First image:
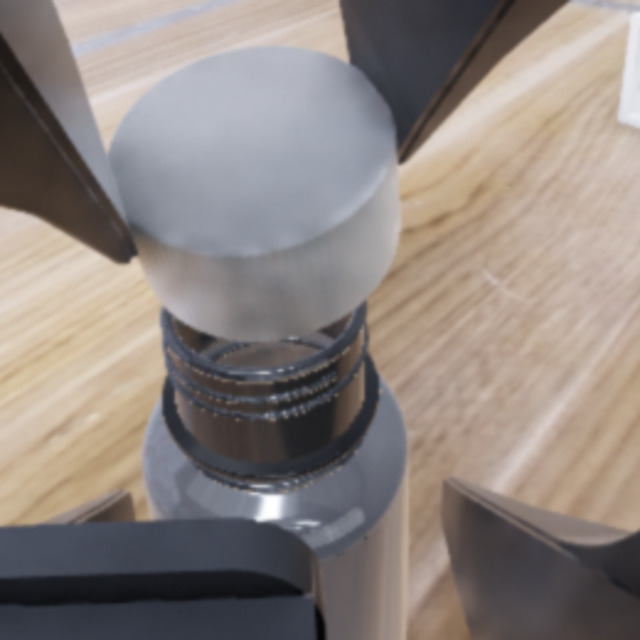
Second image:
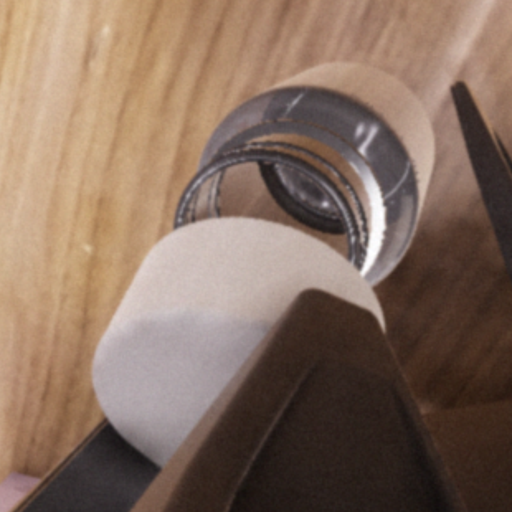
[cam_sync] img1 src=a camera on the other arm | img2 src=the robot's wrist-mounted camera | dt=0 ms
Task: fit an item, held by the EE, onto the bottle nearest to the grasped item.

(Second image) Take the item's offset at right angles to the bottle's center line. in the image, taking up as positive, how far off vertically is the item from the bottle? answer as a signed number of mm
-4.5 mm
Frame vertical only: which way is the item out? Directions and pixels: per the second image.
Toward the bottom
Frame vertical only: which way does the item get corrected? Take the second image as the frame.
Toward the top
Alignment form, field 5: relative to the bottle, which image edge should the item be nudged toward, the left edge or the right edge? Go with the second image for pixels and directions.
Left edge
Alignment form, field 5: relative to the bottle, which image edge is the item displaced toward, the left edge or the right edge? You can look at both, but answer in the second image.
Right edge
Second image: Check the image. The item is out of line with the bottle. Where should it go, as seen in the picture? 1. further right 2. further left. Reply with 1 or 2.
2
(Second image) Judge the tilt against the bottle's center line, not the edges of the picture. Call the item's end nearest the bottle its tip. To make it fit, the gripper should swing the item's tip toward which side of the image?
Right
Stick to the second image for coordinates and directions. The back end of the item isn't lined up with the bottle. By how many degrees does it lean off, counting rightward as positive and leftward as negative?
+3°
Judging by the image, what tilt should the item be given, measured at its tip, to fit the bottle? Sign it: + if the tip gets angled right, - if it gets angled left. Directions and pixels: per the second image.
3°
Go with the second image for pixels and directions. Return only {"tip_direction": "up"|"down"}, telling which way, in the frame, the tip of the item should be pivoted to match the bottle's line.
{"tip_direction": "down"}
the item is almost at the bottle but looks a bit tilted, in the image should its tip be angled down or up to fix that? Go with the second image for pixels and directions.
its tip should be angled down.
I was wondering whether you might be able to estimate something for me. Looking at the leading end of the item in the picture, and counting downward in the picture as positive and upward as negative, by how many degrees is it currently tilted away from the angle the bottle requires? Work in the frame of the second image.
-18°
